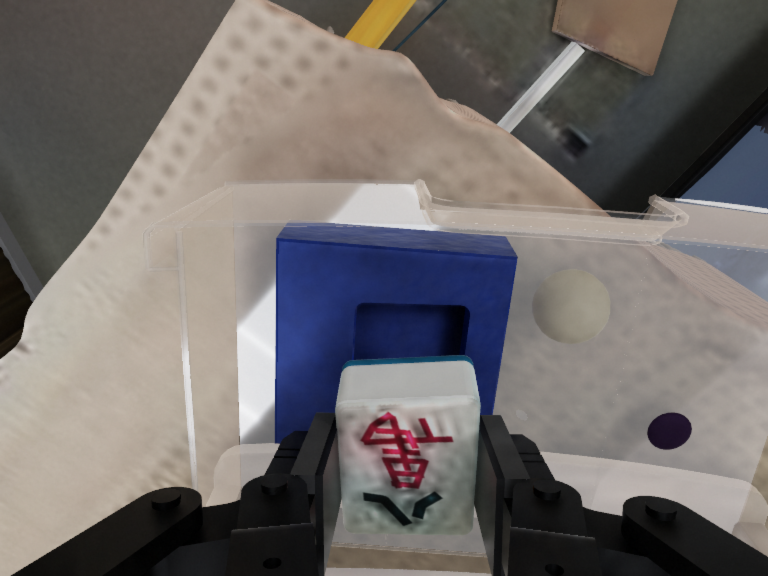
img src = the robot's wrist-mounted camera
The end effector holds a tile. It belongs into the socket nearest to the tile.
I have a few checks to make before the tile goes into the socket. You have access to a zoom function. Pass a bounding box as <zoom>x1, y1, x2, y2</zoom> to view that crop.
<zoom>250, 250, 530, 530</zoom>
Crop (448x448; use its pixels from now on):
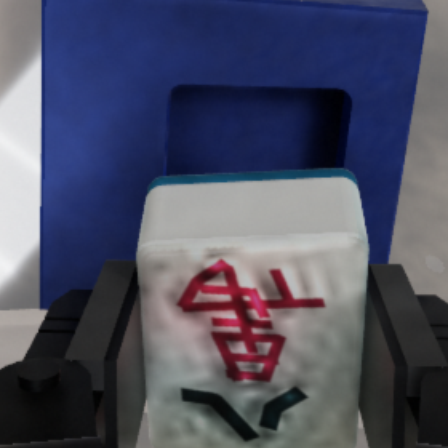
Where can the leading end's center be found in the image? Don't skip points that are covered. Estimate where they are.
(252, 275)
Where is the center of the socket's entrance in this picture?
(250, 190)
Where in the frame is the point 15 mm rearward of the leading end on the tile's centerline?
(252, 337)
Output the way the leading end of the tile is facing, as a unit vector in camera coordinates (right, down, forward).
[0.03, -0.45, 0.89]
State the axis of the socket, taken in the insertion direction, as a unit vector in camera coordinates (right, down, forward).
[0.03, -0.35, 0.94]
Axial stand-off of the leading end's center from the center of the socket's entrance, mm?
26.2 mm
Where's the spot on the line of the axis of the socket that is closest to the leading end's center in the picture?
(251, 264)
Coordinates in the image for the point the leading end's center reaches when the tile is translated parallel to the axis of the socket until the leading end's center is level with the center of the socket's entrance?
(251, 199)
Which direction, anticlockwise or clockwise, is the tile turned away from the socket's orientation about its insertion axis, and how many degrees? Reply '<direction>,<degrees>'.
anticlockwise,5
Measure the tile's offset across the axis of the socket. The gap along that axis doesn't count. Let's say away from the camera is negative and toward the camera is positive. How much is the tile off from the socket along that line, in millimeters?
-2.2 mm
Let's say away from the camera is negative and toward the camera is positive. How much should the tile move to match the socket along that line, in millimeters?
+2.2 mm
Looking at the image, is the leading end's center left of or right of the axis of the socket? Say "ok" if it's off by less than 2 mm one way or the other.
ok
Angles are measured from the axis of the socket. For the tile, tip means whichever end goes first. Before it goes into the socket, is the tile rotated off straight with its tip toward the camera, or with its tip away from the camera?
It's rotated with its tip toward the camera.
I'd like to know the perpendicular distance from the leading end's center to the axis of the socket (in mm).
2.2 mm
